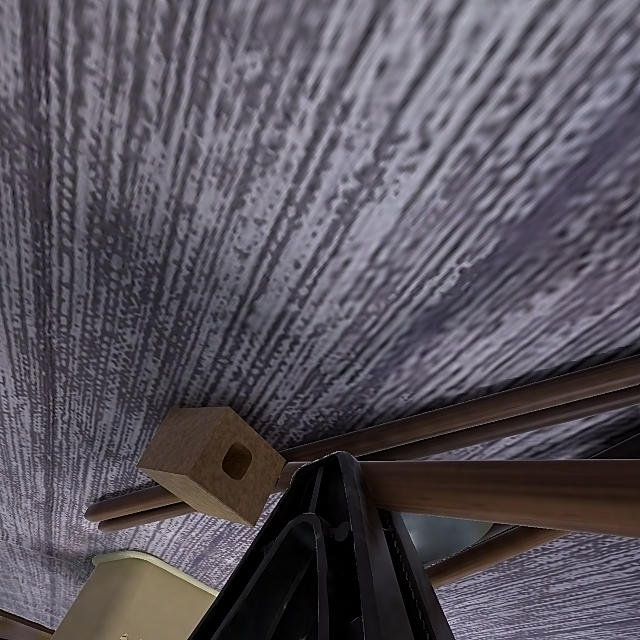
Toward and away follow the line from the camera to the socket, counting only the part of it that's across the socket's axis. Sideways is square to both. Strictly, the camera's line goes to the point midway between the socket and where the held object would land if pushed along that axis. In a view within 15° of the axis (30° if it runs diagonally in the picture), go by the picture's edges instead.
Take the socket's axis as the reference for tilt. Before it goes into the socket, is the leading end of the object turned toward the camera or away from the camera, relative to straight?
away
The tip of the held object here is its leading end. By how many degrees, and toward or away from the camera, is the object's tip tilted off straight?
9 degrees, away from the camera.
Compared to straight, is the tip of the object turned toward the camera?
No
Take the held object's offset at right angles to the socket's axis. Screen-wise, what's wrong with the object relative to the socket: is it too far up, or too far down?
It's too far down on the screen.
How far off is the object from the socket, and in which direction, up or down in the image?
3.0 mm down
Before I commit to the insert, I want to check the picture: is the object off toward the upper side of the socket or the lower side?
It's off toward the lower side in the picture.
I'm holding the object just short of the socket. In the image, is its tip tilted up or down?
Down
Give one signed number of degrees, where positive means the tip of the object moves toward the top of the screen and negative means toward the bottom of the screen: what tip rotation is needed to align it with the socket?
3
